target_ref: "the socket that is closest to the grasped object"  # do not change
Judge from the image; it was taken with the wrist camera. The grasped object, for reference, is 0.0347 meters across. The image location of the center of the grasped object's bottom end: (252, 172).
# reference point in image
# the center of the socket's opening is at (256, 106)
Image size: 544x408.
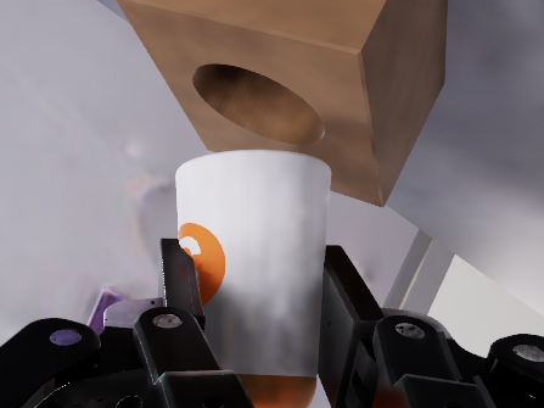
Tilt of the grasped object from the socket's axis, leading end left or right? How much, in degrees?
left, 24.9 degrees
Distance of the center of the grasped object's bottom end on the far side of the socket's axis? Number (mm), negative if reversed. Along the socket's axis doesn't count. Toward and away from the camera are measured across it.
-14.8
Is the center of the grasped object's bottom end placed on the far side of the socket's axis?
no
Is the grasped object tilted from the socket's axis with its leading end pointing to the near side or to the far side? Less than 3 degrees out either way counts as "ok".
ok
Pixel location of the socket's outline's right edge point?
(322, 137)
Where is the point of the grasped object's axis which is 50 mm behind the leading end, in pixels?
(248, 393)
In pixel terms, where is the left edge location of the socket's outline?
(192, 75)
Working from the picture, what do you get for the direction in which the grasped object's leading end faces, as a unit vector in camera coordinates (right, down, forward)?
[0.04, -0.99, 0.12]
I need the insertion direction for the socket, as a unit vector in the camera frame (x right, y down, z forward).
[0.45, -0.89, 0.07]
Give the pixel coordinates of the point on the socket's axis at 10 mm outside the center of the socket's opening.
(239, 141)
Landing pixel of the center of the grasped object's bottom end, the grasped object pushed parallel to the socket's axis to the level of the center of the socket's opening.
(291, 95)
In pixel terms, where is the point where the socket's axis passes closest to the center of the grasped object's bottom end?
(221, 177)
